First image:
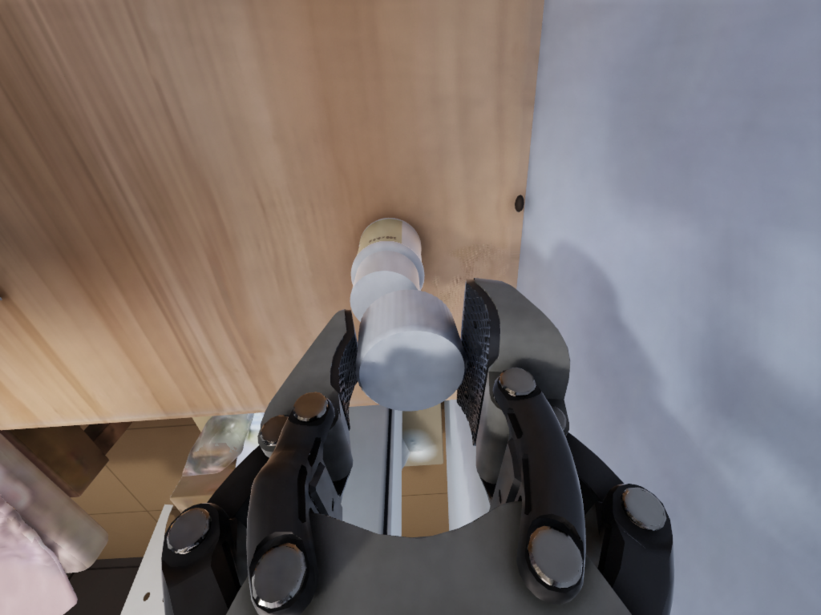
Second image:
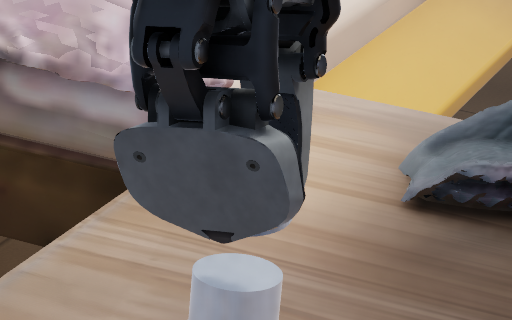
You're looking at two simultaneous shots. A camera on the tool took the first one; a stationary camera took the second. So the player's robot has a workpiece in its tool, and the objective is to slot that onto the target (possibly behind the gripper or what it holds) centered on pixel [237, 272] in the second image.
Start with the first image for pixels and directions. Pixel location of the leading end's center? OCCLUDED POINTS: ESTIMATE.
(407, 331)
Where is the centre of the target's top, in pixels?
(385, 302)
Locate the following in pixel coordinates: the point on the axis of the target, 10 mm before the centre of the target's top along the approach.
(384, 314)
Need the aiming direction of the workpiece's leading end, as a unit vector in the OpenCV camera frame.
[-0.08, -0.51, 0.85]
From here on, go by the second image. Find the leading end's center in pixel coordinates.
(239, 212)
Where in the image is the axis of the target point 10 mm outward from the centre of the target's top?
(240, 246)
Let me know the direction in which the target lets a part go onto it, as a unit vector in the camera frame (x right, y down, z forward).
[-0.09, 0.93, 0.35]
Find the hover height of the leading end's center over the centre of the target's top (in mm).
26.8 mm
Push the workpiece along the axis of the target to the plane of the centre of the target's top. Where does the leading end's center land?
(232, 283)
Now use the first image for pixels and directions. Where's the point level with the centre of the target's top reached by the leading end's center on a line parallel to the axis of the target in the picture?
(406, 296)
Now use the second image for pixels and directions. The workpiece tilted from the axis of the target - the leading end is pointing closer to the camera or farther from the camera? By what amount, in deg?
farther, 4 deg
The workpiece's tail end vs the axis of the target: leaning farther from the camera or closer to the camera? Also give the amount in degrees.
closer, 4 deg
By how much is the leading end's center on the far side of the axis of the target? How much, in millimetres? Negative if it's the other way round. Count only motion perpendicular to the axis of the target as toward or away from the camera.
-10.0
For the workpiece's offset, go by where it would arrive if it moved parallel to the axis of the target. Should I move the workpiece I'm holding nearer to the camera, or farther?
I should move it farther.
